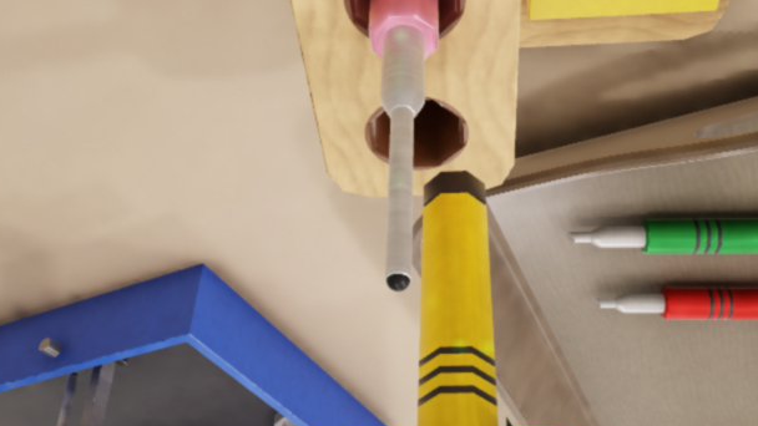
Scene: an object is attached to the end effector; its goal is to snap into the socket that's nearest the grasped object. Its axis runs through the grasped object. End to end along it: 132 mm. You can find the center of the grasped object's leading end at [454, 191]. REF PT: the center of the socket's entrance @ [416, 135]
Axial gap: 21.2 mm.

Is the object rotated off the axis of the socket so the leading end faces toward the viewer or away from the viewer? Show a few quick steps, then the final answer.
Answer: If it were straight, the object would be seen about 49° from end-on
It's seen about 41° from end-on
Its rear end leans 49 - 41 = 8° toward the viewer, so its leading end points away from the viewer
Answer: away

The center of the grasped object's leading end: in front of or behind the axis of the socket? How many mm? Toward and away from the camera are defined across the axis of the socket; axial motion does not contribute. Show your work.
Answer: Leading end at [454, 191], socket at [416, 135]
Gap along the axis ≈ 21.2 mm
Pushed straight in, it lands at [452, 122]
Its miss has a component of 12.2 px toward the viewer
Scale that way ≈ 3.08 px/mm
Offset = 12.2 / 3.08 = 4.0 mm
Answer: in front, 4.0 mm

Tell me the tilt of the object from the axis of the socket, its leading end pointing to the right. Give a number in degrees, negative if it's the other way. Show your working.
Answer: Leading end at [454, 191]
50 mm back along its center line: [457, 381]
If it were straight, that would be at [461, 403]
The difference has a component of 4.2 px to the left
At about 5.73 px/mm, that's 4.2 / 5.73 = 0.7 mm
Its rear end leans asin(0.7 / 50) = 1° that way, so its leading end points to the right
Answer: 1

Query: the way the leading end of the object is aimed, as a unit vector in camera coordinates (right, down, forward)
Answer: [0.04, -0.69, 0.73]

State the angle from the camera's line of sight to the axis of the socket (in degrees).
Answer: 45°
